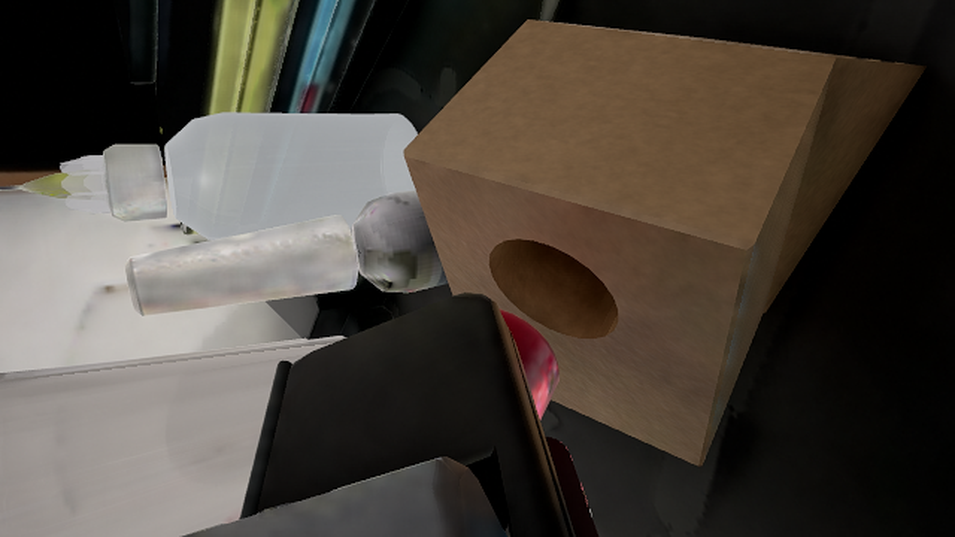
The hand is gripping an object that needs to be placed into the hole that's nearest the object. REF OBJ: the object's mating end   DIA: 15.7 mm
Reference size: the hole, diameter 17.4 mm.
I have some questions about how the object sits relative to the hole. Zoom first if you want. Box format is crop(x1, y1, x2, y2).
crop(450, 140, 690, 380)
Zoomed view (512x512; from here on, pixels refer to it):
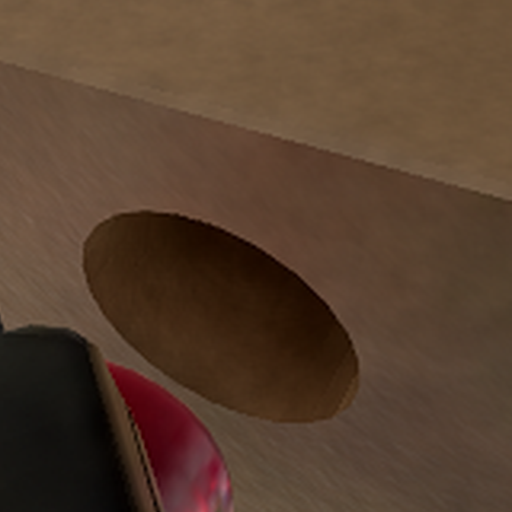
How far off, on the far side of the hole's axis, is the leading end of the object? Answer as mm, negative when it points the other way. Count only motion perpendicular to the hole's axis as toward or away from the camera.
0
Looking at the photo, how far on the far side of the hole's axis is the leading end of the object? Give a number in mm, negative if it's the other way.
0
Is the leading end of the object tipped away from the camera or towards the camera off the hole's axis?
away
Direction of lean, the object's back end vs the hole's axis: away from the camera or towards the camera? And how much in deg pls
towards, 9°
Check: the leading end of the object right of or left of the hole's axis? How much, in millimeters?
0 mm
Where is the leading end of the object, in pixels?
[131, 436]
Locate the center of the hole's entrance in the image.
[214, 322]
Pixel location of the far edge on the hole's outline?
[175, 382]
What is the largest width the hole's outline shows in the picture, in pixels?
312 px
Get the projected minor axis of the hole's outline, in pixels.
158 px
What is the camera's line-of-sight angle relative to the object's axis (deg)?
57°
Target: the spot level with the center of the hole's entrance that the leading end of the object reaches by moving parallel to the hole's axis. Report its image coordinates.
[206, 321]
